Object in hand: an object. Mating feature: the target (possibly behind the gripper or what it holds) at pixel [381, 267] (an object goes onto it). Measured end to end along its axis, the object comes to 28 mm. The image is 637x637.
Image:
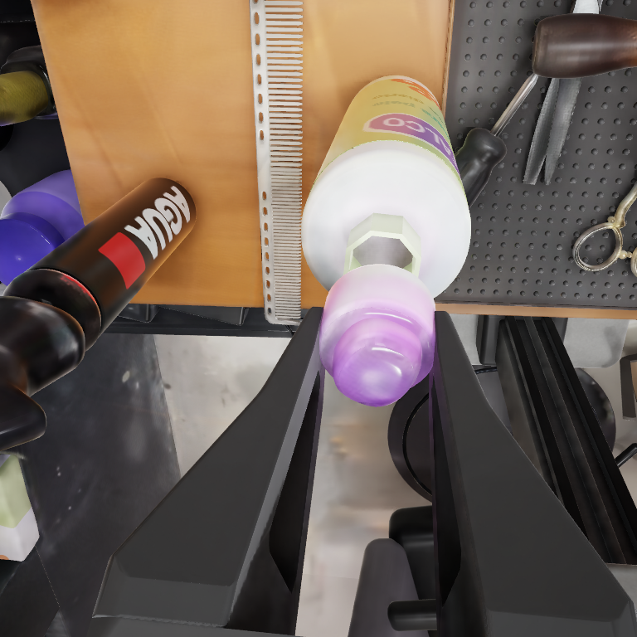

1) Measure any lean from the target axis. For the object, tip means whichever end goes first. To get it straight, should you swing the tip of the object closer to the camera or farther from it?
farther

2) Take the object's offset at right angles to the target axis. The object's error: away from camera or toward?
Away from the camera.

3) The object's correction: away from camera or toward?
Toward the camera.

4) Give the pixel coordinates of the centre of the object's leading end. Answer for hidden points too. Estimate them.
[379, 309]

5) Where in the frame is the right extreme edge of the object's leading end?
[435, 313]

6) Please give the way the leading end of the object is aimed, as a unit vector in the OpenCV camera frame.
[0.14, -0.58, 0.80]

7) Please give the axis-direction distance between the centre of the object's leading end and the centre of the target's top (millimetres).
19.6 mm

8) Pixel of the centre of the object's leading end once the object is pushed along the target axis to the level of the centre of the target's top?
[382, 276]
